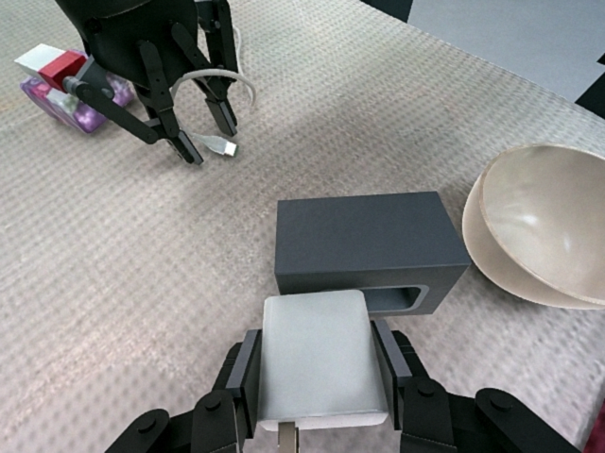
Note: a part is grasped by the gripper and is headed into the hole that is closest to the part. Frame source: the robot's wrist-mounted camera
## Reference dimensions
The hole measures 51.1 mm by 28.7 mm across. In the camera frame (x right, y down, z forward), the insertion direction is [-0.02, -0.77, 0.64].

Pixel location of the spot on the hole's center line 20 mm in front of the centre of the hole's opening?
(377, 338)

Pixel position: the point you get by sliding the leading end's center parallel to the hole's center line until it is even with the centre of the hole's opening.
(314, 297)

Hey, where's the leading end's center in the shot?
(314, 305)

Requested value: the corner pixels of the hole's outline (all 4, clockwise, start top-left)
(323, 291), (424, 286), (410, 309), (323, 313)

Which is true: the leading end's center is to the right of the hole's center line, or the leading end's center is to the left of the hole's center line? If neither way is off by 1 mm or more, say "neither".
Left

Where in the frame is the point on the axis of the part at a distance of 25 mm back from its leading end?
(318, 355)

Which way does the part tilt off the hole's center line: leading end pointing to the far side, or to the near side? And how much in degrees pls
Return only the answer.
4° to the far side

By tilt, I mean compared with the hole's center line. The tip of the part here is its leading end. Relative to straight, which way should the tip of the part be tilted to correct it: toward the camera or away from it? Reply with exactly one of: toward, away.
toward

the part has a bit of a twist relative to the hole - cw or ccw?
ccw

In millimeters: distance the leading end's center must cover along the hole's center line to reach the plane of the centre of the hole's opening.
5 mm

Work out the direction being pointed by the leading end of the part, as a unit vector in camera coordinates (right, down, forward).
[-0.04, -0.72, 0.70]

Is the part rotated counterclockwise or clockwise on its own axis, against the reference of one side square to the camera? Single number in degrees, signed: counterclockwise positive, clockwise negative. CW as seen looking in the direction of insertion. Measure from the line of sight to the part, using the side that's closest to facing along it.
2

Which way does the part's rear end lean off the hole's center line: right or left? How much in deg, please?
1° right

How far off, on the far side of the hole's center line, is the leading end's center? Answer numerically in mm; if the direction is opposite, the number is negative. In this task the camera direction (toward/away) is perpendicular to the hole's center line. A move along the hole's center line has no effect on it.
-11

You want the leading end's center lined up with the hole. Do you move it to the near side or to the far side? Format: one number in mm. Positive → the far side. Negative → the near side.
11

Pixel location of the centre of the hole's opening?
(370, 300)

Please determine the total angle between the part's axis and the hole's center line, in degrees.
4
